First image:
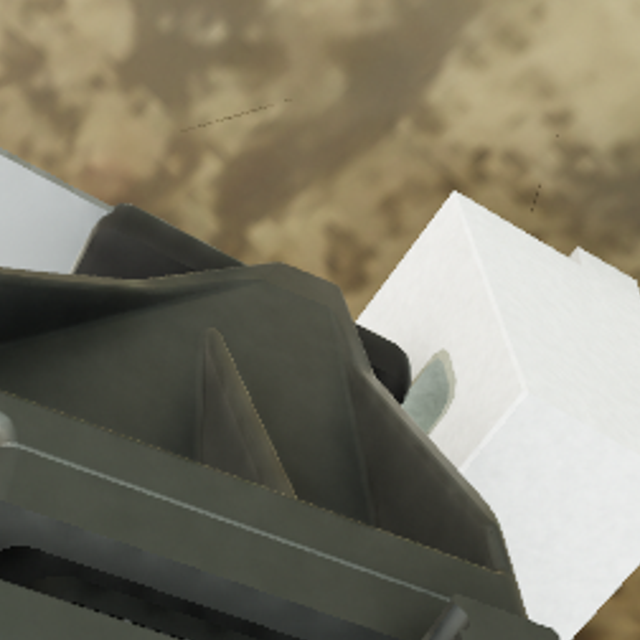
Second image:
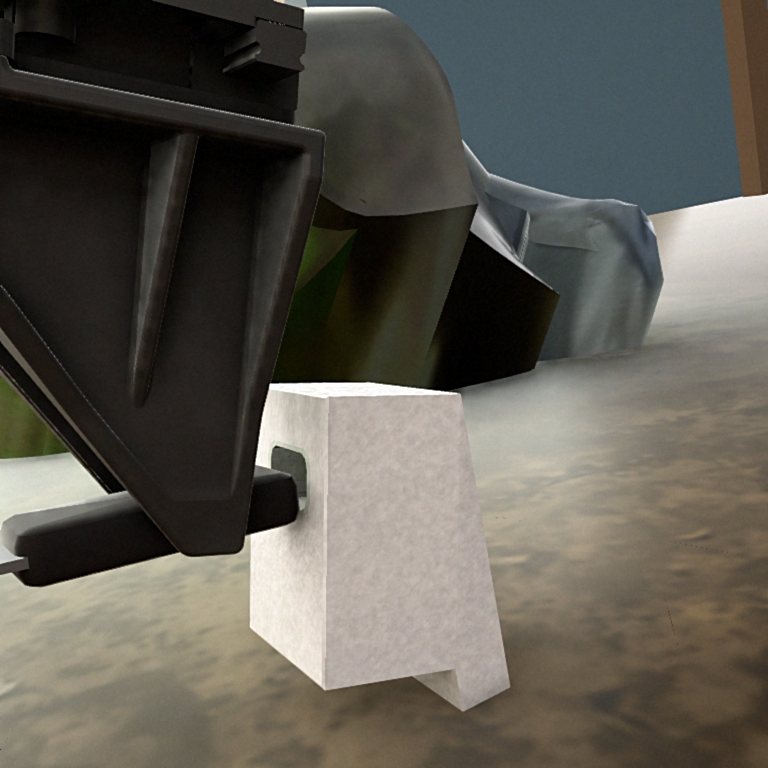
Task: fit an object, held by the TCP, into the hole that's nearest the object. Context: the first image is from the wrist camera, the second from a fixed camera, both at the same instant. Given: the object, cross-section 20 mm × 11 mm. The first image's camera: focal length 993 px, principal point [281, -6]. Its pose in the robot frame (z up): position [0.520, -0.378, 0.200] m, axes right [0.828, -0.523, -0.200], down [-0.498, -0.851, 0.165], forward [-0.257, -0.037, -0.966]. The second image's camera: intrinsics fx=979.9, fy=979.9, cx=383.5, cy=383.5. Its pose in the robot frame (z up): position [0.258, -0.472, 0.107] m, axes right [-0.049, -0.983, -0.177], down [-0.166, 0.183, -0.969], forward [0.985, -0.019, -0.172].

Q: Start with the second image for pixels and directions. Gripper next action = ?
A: Swing the object's rear end 8° toward the top of the picture and 4° further from the camera, pivoting on its leading end. Move the object 3 mm toward the top of the picture and 1 mm further from the camera. Then guide it straight in.
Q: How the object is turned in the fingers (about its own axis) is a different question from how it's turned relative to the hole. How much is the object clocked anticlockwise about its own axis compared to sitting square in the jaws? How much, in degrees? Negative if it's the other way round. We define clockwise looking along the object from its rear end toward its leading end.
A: 1
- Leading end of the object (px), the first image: [390, 414]
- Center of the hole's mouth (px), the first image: [408, 422]
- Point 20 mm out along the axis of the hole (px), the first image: [301, 364]
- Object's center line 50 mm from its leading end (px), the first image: [114, 268]
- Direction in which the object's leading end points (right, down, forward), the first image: [0.88, 0.47, -0.01]
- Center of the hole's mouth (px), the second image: [287, 476]
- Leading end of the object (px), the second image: [283, 490]
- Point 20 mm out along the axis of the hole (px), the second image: [196, 482]
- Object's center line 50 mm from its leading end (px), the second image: [41, 546]
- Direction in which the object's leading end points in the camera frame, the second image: [0.84, -0.15, 0.53]
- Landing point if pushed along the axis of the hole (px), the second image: [291, 490]
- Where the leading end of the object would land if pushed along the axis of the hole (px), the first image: [399, 419]
